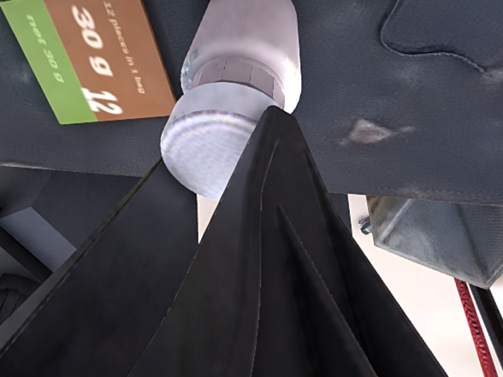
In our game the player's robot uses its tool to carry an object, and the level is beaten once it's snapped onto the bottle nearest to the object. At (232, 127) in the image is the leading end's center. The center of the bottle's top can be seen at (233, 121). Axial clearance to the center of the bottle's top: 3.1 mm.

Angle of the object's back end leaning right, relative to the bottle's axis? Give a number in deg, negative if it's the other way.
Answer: -2
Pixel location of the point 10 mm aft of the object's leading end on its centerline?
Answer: (225, 152)
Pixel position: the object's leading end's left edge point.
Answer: (173, 113)
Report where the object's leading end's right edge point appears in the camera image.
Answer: (292, 142)
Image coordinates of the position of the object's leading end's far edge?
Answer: (224, 168)
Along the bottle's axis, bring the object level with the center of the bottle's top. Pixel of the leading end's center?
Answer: (233, 120)
